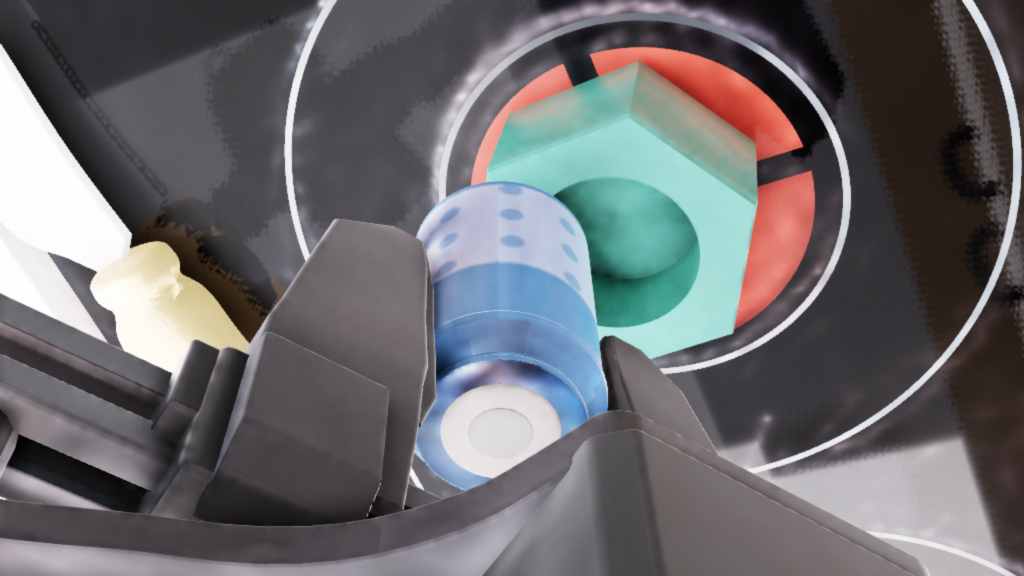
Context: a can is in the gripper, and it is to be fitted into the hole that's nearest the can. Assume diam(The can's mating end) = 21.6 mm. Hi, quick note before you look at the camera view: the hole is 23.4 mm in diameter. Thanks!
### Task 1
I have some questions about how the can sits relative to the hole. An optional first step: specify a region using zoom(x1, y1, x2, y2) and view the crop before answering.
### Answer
zoom(240, 0, 790, 550)
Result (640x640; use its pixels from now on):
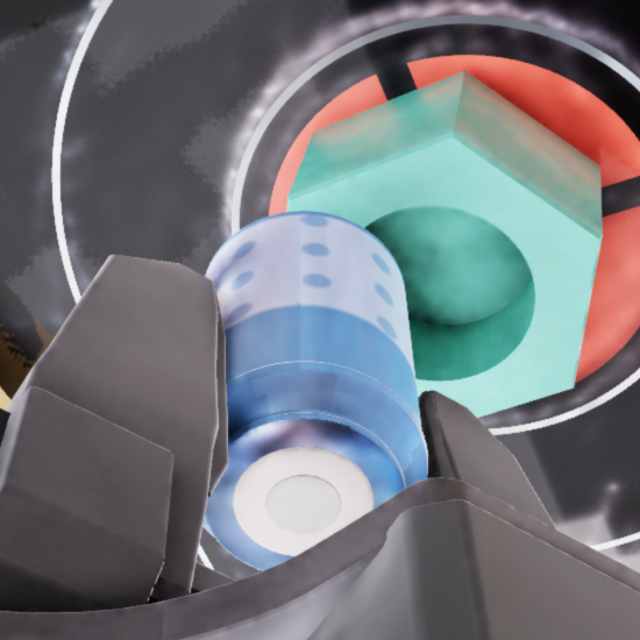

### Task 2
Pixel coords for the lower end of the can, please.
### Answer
(303, 296)

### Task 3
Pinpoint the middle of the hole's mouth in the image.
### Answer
(433, 296)

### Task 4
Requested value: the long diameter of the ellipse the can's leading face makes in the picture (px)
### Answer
203 px

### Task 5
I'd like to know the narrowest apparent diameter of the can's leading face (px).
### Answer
173 px

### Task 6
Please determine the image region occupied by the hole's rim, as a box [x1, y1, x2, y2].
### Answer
[334, 206, 535, 381]

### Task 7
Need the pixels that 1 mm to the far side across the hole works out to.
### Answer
7.5

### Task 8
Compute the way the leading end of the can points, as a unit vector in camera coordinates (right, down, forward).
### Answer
[-0.01, -0.54, 0.84]

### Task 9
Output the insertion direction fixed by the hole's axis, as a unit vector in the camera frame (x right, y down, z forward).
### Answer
[0.16, -0.52, 0.84]

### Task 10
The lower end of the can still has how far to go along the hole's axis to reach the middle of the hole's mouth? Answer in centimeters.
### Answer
1.4 cm

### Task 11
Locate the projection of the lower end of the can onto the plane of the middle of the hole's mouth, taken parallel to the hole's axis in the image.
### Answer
(323, 236)

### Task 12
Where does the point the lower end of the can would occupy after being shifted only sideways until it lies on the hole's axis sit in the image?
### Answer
(422, 361)

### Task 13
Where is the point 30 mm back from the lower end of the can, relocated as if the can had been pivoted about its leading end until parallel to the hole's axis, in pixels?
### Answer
(248, 464)

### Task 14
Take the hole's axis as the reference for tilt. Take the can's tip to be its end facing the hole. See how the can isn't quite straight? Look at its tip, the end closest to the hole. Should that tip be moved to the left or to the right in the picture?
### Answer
Right

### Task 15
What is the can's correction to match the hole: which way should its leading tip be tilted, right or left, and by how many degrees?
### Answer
Right, 9 degrees

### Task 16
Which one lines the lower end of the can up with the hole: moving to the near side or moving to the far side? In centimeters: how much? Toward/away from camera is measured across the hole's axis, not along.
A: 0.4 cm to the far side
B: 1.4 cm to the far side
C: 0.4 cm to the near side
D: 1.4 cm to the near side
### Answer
A

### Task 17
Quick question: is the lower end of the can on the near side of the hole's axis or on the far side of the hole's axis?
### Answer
near side
